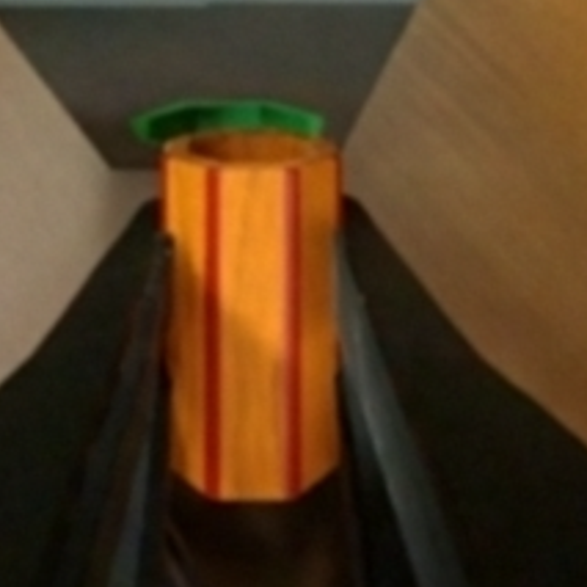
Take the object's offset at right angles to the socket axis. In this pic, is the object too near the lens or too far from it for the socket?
Too near

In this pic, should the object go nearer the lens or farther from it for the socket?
Farther

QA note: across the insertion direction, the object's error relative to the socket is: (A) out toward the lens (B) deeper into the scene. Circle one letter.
A

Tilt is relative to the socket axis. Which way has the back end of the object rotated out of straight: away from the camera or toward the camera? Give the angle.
Away from the camera, 26.0°

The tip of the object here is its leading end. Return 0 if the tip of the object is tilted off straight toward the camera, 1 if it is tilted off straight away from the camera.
0

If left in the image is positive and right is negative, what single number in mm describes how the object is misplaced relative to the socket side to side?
-3.1 mm

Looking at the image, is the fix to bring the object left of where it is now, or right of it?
The fix is to bring it left.

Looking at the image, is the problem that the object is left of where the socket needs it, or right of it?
It's right of it.
